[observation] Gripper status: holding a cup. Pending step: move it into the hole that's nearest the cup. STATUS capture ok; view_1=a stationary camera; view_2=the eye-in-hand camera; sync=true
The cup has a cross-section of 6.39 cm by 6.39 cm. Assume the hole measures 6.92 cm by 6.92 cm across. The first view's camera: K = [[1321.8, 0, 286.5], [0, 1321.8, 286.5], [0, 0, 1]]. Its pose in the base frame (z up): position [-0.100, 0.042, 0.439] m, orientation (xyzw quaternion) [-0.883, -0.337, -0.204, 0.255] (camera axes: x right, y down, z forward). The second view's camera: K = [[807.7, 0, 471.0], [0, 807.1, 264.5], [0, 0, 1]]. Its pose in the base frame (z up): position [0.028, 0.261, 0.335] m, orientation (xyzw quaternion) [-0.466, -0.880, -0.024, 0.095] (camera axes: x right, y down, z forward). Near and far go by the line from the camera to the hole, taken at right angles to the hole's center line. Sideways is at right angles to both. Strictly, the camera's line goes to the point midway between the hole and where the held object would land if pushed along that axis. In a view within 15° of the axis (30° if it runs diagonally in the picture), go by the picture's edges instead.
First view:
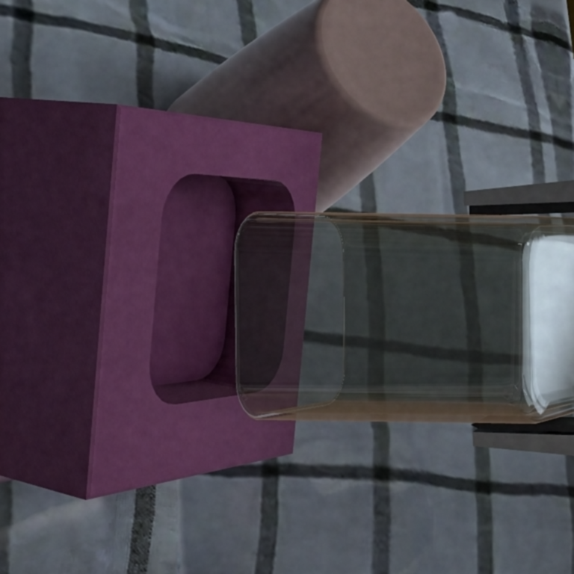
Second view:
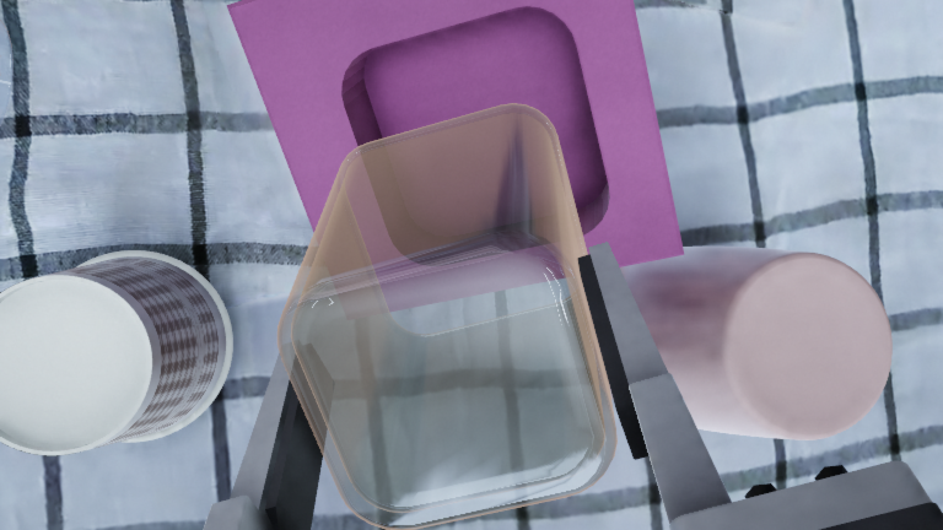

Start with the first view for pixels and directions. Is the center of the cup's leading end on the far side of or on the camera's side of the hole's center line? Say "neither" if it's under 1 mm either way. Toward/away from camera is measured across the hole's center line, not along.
Far side
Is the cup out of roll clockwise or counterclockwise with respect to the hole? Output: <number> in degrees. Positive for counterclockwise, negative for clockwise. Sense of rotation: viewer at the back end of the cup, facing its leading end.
0
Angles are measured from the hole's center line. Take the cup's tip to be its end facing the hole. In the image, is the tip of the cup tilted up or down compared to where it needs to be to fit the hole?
down
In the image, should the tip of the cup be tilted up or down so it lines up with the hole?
up
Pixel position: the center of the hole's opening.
(227,288)
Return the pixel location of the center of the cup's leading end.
(292,313)
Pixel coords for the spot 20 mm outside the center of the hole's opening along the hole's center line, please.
(279,296)
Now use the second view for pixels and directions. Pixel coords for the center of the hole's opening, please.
(476,146)
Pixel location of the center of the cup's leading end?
(466,228)
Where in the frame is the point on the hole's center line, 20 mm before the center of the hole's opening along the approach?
(465,167)
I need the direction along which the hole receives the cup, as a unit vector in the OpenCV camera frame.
[0.14, -0.41, 0.90]
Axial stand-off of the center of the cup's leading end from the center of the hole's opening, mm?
12.3 mm
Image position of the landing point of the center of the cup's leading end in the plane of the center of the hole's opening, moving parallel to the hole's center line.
(472,213)
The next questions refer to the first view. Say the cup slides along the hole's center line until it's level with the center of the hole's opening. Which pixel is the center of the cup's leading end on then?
(261,308)
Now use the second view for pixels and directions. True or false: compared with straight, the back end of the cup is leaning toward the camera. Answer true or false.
true
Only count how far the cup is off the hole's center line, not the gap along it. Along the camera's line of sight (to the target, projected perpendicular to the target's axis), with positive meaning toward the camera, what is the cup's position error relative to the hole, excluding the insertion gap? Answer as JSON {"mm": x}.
{"mm": -19.7}
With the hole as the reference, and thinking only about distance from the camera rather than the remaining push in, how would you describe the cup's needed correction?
Closer to the camera
